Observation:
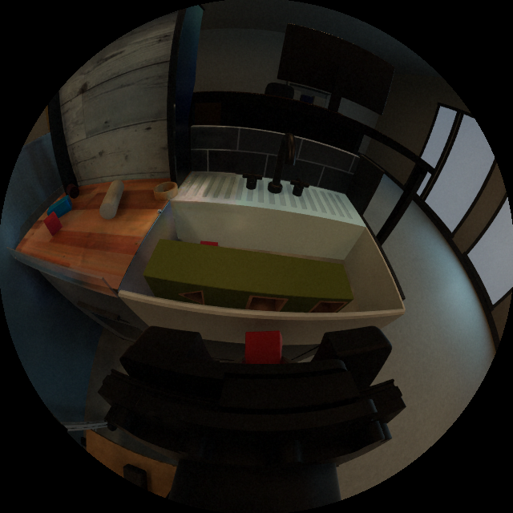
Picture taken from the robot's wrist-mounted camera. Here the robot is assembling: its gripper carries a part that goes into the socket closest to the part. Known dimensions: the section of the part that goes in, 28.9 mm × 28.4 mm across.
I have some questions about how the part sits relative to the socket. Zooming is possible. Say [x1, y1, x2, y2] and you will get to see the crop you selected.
[210, 270, 330, 390]
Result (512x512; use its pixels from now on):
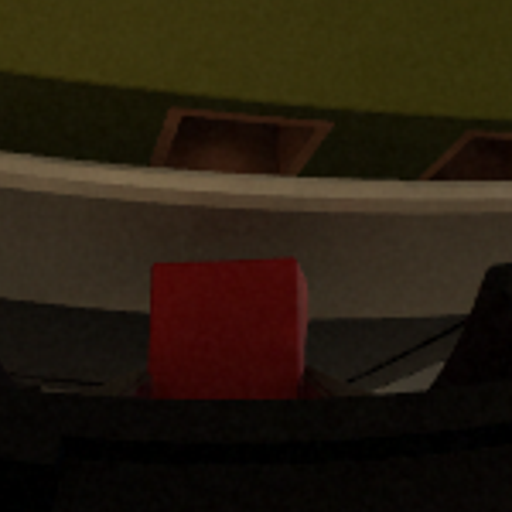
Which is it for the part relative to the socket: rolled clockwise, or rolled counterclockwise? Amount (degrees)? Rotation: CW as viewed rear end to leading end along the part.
22.6 degrees counterclockwise
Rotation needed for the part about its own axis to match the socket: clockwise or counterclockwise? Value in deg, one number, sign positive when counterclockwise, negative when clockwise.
-22.6
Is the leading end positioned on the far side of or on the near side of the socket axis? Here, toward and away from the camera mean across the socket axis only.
Near side
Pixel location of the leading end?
(234, 273)
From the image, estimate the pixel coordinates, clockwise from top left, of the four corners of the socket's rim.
(182, 115), (317, 127), (280, 180), (161, 170)
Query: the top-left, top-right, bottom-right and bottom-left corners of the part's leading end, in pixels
(150, 260), (296, 255), (307, 281), (182, 286)
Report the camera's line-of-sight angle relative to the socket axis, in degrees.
64.6
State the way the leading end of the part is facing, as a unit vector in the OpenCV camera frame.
[0.02, -0.80, 0.60]
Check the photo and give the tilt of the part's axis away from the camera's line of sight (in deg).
78.3
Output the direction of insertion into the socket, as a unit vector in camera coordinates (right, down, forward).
[0.02, -0.75, 0.66]
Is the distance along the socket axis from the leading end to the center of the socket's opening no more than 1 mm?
No
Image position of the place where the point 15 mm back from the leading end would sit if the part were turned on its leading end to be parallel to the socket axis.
(234, 340)
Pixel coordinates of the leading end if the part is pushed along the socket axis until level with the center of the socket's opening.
(233, 138)
